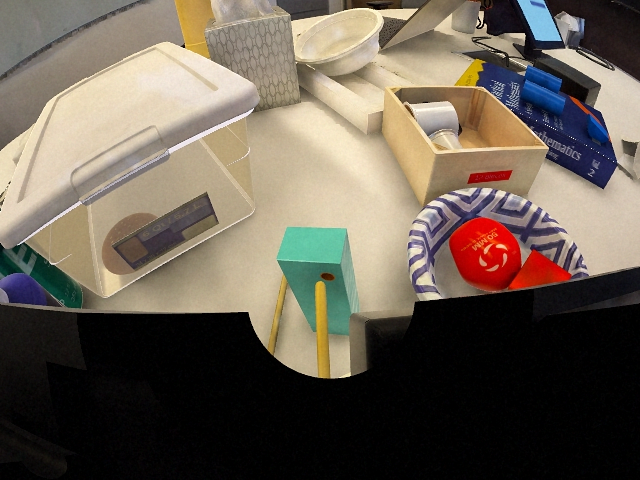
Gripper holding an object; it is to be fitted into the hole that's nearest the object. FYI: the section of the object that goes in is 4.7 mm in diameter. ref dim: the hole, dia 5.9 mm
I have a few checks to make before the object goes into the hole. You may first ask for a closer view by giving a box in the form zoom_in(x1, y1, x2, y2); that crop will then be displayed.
zoom_in(280, 260, 380, 360)
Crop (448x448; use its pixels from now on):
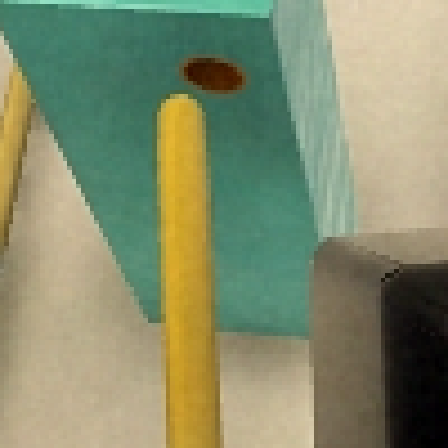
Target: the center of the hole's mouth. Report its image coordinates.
(213, 75)
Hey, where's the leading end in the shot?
(180, 103)
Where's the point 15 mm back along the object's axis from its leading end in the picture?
(185, 239)
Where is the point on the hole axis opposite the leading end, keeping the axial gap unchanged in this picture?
(202, 128)
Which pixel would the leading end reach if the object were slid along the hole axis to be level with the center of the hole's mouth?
(192, 49)
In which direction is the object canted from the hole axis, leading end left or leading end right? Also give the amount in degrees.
13° left
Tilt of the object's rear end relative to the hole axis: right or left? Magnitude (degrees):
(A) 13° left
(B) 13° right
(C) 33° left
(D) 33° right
B
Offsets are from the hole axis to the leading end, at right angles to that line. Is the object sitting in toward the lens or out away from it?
in
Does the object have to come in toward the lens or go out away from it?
out
